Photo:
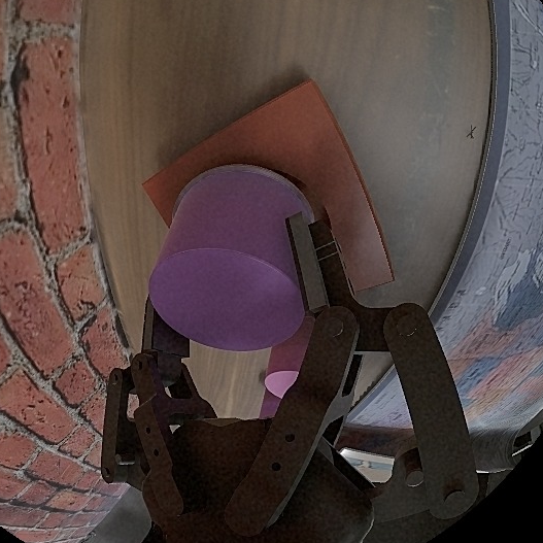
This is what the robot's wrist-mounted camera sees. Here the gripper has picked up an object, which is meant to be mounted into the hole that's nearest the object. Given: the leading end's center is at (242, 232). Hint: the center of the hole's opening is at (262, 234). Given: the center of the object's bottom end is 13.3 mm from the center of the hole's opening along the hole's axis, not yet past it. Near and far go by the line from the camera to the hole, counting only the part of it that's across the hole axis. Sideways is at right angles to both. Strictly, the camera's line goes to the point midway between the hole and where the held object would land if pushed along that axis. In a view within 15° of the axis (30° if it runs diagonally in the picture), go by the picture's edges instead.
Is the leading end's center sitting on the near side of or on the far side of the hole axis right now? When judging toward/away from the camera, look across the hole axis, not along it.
near side
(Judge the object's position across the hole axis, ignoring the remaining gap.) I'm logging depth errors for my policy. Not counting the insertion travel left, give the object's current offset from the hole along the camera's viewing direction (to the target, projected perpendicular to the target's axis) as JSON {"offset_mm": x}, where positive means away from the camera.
{"offset_mm": -3.3}
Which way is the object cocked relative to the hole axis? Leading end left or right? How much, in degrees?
12° left
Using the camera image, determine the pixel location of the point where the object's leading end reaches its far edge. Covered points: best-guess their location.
(216, 276)
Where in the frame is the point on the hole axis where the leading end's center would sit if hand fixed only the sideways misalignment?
(256, 246)
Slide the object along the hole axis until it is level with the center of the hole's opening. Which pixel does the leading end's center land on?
(250, 221)
